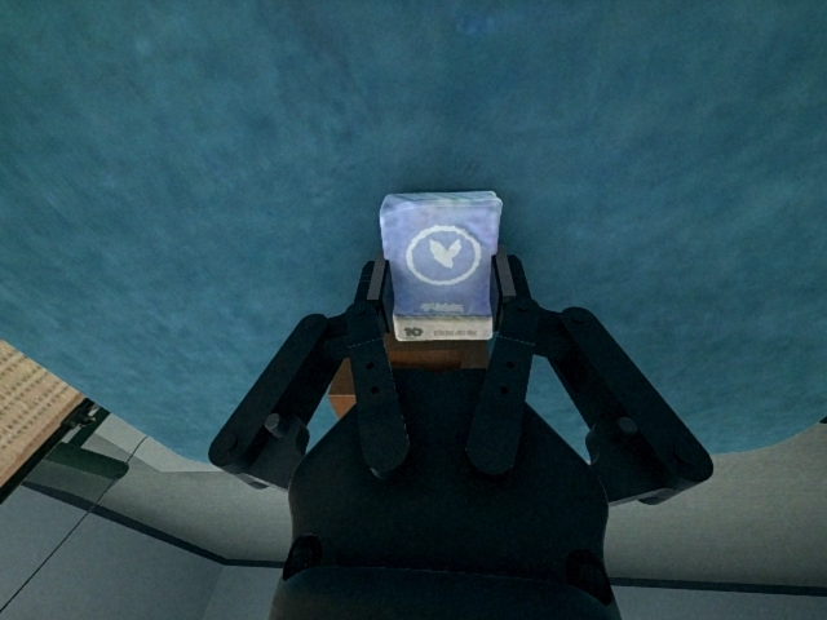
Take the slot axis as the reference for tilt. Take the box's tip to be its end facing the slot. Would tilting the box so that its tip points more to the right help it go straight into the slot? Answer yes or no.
yes
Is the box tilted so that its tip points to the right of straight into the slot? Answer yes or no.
no
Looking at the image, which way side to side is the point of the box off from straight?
Left
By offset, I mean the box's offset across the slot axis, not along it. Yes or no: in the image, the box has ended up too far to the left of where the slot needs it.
No
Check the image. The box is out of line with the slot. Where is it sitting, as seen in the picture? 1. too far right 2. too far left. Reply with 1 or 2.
1
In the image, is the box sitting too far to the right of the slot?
Yes
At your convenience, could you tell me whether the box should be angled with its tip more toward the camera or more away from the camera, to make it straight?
Away
